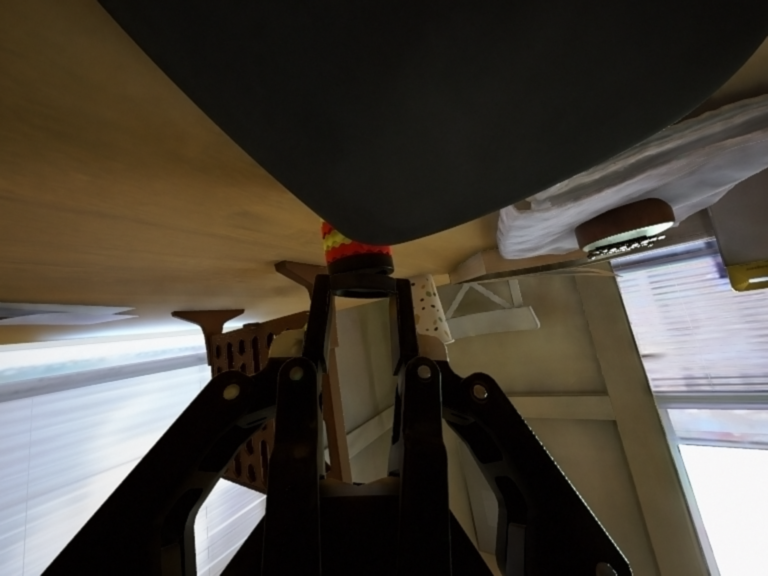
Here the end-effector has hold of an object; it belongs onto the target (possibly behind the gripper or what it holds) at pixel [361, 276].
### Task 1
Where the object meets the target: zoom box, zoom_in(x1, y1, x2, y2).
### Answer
zoom_in(280, 190, 420, 330)
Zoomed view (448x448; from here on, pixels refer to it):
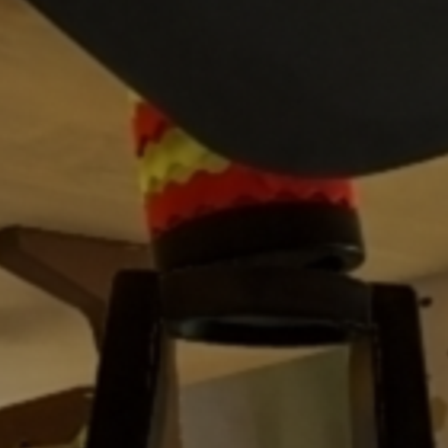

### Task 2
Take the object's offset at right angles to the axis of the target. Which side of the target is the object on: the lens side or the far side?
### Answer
the lens side

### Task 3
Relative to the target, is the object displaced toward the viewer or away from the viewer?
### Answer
Toward the viewer

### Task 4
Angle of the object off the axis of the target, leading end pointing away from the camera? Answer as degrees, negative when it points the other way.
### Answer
0

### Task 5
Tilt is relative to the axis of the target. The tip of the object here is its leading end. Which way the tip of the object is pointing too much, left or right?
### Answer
It points too much to the right.

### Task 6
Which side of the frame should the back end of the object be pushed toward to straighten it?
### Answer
Right

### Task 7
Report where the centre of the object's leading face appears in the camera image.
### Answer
(265, 289)

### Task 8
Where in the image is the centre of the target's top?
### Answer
(262, 277)

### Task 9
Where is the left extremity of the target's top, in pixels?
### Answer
(155, 293)

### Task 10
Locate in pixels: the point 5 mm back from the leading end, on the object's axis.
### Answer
(264, 323)

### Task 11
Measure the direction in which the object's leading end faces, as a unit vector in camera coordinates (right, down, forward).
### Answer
[0.02, -0.98, 0.17]

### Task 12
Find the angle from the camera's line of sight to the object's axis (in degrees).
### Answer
78

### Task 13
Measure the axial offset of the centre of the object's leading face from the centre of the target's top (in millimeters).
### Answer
3

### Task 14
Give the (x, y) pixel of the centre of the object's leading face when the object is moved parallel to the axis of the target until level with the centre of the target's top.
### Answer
(261, 265)
